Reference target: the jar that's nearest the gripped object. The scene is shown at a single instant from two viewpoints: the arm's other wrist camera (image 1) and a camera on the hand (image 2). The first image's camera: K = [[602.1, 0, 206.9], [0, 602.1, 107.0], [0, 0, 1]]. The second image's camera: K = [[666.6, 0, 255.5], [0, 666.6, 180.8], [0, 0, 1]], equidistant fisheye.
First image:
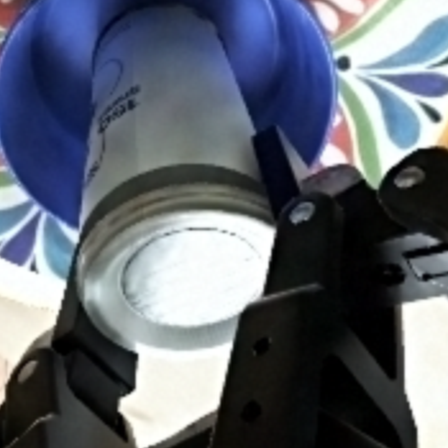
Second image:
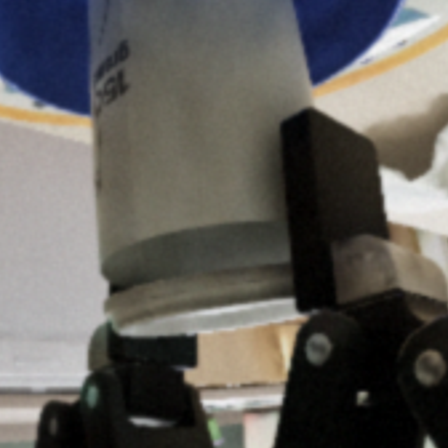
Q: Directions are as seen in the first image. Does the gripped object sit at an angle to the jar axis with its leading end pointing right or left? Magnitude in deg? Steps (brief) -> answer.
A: Leading end at (193, 270)
10 mm back along its center line: (197, 308)
If it were straight, that would be at (197, 305)
The difference has a component of 0.7 px left
At about 4.88 px/mm, that's 0.7 / 4.88 = 0.1 mm
Its rear end leans asin(0.1 / 10) = 1° that way, so its leading end points right
Final answer: 1° right

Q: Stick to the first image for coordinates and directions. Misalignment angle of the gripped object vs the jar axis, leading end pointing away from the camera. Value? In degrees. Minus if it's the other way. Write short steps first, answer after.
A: If it were straight, the gripped object would be seen about 43° from end-on
It's seen about 49° from end-on
Its rear end leans 49 - 43 = 6° away from the camera, so its leading end points towards the camera
Final answer: -6
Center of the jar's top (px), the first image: (187, 254)
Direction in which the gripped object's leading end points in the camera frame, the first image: [-0.11, -0.55, 0.83]
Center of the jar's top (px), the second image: (222, 263)
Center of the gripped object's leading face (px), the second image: (229, 289)
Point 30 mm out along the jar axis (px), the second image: (242, 411)
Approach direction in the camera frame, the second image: [-0.14, -0.92, 0.38]
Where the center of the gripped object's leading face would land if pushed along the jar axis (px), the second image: (225, 262)
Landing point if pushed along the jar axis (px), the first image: (190, 253)
